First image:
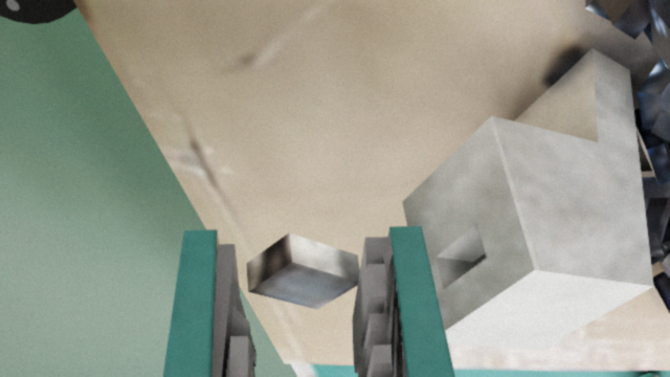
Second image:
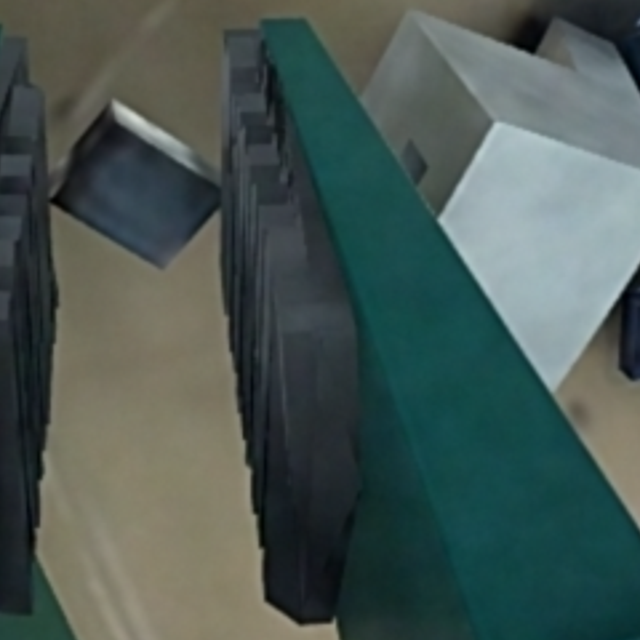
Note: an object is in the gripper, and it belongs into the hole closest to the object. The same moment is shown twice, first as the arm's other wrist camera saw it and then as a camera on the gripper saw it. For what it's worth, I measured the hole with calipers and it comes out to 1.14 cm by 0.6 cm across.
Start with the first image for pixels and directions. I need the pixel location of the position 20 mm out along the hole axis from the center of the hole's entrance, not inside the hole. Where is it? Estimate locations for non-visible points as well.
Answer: [350, 241]
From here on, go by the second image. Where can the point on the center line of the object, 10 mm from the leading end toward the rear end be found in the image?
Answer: [107, 166]
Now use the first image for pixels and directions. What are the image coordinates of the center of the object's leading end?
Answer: [337, 282]
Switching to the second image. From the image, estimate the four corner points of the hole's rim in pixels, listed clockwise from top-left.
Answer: [410, 137], [428, 166], [373, 262], [357, 230]
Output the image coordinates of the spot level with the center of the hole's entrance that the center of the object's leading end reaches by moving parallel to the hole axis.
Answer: [367, 272]
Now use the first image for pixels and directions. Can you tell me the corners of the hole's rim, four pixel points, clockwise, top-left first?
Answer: [435, 256], [477, 222], [486, 257], [443, 289]
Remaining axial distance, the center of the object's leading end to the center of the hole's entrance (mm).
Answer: 18.9 mm
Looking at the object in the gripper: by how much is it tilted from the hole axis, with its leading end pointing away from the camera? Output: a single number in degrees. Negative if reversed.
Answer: 11
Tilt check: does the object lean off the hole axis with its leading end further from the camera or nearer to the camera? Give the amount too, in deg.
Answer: Further, 11 degrees
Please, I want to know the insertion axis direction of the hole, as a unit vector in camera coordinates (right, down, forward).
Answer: [0.88, 0.15, 0.46]
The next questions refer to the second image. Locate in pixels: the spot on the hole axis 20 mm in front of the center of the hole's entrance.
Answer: [209, 140]
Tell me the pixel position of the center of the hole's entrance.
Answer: [391, 199]
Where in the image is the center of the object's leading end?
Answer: [193, 220]
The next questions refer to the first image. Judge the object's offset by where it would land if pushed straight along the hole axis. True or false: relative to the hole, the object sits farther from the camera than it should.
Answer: True
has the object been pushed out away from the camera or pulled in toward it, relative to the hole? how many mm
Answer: pushed out away from the camera, 4.4 mm
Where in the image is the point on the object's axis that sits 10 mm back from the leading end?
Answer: [285, 267]
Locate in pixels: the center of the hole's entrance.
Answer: [460, 257]
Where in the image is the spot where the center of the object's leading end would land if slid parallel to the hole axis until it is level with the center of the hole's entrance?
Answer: [439, 293]
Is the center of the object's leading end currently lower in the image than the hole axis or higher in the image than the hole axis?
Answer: Lower
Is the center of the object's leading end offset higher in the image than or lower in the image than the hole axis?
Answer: Lower
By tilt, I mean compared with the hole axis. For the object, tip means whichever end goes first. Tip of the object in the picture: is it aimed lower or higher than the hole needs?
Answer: lower
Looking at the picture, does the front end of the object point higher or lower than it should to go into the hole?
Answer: lower
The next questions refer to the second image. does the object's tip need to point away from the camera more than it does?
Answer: no
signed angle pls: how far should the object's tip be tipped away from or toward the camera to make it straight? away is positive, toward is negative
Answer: -5°
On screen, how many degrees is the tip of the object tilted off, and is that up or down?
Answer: 13°, down
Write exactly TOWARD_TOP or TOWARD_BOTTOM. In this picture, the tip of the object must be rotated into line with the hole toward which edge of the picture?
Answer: TOWARD_TOP
